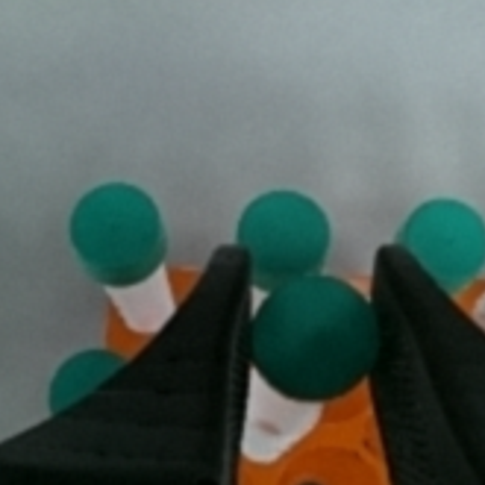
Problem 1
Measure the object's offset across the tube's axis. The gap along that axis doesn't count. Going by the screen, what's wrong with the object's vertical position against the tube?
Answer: It's high
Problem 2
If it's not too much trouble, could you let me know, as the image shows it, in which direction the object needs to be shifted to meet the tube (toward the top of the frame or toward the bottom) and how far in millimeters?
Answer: Toward the bottom of the frame, 7 mm
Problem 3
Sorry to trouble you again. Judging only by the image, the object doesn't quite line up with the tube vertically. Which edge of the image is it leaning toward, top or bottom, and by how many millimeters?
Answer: Top, 7 mm
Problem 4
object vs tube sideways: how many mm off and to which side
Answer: 4 mm, right
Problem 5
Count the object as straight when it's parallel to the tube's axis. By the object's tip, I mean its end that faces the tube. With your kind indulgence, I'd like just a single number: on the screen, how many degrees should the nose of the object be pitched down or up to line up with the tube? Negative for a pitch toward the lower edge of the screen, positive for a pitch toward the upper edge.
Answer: -10°
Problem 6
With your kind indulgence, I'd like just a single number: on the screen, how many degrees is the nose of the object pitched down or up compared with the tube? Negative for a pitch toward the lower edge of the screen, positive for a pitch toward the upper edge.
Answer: +10°
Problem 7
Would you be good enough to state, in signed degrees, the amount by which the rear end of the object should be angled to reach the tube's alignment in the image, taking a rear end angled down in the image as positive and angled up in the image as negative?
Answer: -10°
